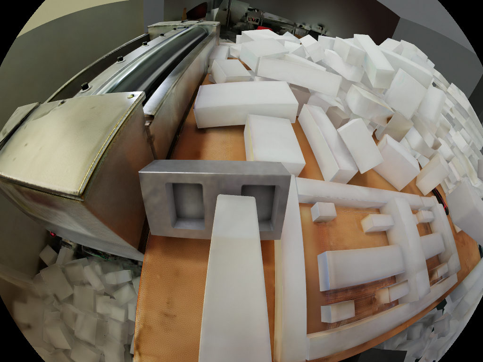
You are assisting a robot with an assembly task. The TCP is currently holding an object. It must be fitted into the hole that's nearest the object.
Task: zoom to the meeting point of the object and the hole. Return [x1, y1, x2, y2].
[60, 60, 360, 360]
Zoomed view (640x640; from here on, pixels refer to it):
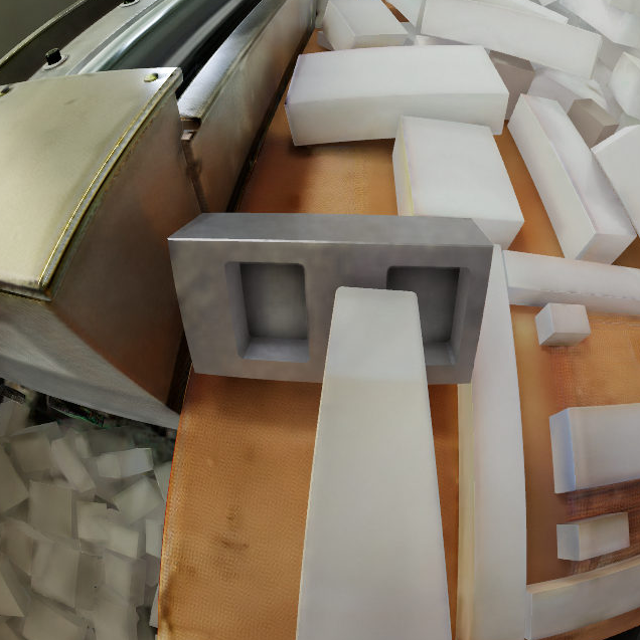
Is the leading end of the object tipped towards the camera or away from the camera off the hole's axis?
towards
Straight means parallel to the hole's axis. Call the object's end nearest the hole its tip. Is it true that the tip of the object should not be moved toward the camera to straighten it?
Yes
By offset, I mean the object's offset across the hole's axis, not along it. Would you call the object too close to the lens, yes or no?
Yes
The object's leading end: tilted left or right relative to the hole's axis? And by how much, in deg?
right, 2°
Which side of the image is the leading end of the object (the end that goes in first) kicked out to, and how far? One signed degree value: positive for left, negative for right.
-2°
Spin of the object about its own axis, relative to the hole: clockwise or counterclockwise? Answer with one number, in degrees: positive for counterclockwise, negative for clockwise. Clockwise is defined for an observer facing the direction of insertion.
-3
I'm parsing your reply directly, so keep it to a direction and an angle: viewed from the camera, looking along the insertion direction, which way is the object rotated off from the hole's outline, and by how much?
clockwise 3°
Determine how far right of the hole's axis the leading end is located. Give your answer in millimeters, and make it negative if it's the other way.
-22
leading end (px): (372, 331)
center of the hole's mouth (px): (425, 319)
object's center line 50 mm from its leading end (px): (370, 440)
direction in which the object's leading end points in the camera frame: [-0.01, -0.53, 0.85]
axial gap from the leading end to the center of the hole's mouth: 14 mm
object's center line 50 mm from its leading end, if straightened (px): (373, 422)
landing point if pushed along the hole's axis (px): (372, 314)
